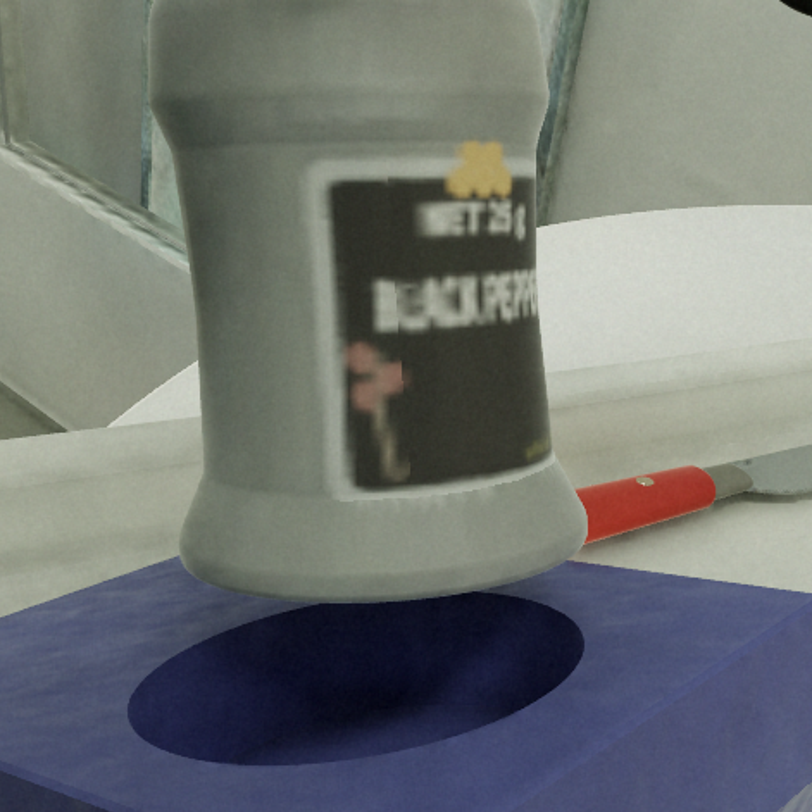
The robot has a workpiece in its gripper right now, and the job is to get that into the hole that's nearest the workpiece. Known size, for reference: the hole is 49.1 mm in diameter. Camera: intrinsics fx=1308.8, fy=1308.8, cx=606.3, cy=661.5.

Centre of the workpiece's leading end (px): [389, 547]
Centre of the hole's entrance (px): [360, 664]
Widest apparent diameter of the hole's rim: 463 px
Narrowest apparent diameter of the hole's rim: 159 px
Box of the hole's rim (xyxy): [127, 591, 583, 765]
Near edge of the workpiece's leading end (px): [402, 604]
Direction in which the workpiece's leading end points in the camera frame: [0.02, 0.94, 0.34]
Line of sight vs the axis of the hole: 70°
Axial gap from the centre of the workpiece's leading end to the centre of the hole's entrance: 11.1 mm
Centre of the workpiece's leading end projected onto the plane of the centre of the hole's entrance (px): [403, 640]
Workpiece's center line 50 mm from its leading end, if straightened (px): [310, 52]
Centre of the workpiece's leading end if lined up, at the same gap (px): [344, 567]
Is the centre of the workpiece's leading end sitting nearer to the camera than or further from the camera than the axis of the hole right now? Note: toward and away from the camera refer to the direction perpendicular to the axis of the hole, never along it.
Further
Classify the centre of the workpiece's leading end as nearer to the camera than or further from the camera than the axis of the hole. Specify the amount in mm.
Further, 5.6 mm
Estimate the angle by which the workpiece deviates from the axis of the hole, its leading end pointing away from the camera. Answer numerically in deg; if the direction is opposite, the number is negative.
-1
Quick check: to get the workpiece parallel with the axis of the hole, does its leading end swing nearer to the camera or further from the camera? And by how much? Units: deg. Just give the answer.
Further, 1°
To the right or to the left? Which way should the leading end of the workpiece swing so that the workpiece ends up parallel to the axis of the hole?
Right
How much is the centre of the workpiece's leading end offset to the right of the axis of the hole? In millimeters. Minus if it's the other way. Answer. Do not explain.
5.1
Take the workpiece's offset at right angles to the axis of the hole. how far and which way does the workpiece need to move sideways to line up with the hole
5.1 mm left
